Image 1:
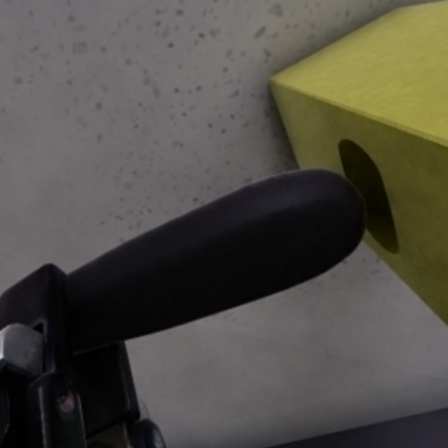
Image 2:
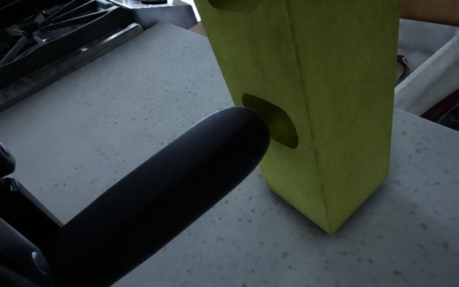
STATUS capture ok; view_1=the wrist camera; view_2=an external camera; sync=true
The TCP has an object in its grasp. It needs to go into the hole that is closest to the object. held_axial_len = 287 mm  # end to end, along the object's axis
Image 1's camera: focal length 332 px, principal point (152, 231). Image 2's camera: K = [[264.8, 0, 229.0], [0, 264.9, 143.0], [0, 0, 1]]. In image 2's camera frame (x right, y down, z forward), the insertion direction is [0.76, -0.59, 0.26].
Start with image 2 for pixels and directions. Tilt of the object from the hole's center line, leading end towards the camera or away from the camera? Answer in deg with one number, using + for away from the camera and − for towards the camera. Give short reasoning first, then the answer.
If it were straight, the object would be seen about 66° from end-on
It's seen about 67° from end-on
Its rear end leans 67 - 66 = 1° away from the camera, so its leading end points towards the camera
Answer: -1
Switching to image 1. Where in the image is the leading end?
(361, 198)
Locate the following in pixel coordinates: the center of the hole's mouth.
(367, 196)
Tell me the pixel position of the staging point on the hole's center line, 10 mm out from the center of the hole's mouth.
(326, 213)
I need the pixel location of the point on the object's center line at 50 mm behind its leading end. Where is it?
(178, 271)
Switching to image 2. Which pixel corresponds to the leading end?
(260, 118)
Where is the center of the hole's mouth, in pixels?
(268, 120)
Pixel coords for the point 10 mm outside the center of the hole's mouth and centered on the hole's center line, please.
(249, 135)
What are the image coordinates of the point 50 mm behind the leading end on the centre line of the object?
(157, 199)
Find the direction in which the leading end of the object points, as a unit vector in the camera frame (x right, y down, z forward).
[0.76, -0.60, 0.24]
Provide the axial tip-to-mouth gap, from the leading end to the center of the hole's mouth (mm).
1.9 mm
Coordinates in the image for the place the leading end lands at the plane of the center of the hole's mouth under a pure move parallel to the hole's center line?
(264, 115)
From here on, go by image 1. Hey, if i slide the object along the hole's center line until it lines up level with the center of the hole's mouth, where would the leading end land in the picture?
(370, 195)
